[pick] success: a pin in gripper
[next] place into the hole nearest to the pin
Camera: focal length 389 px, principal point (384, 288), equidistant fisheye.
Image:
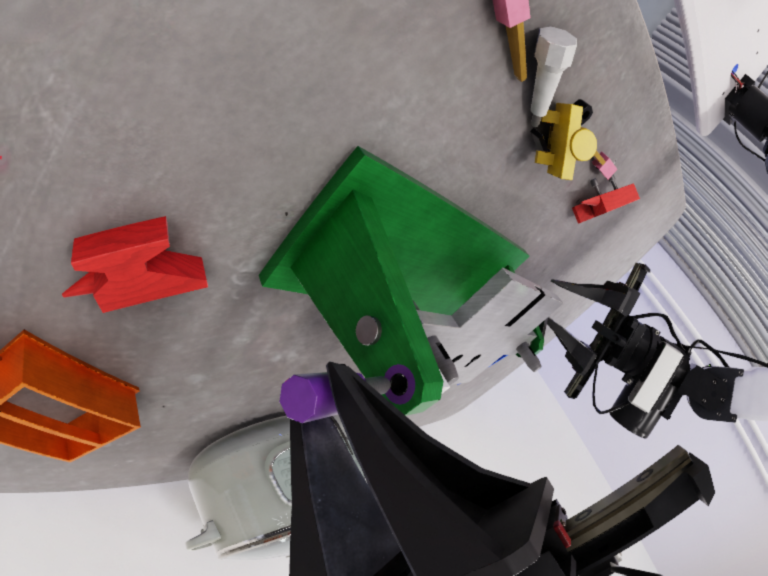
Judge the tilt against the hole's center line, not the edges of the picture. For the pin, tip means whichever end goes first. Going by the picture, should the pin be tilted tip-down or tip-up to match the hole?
tip-down

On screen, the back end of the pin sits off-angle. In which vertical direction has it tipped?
Down

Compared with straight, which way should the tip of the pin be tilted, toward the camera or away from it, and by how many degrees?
Toward the camera, 15.6°

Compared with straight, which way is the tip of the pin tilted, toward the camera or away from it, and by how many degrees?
Away from the camera, 15.6°

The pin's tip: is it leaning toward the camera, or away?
away

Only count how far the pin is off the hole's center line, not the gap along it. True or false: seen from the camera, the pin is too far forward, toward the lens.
False
